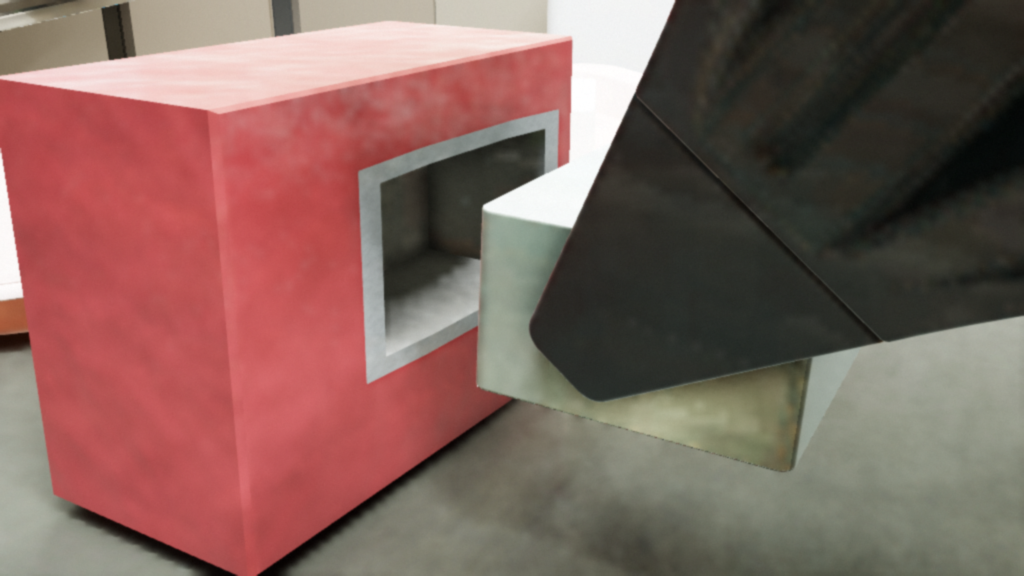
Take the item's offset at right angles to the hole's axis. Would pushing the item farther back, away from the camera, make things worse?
No
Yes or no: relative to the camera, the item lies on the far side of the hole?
No
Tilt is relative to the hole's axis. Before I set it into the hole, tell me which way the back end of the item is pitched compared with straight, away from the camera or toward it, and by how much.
Away from the camera by 5.3°
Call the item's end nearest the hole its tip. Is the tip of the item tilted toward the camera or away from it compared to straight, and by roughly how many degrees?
Toward the camera, 5.3°
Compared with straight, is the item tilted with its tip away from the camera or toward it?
It's tilted with its tip toward the camera.
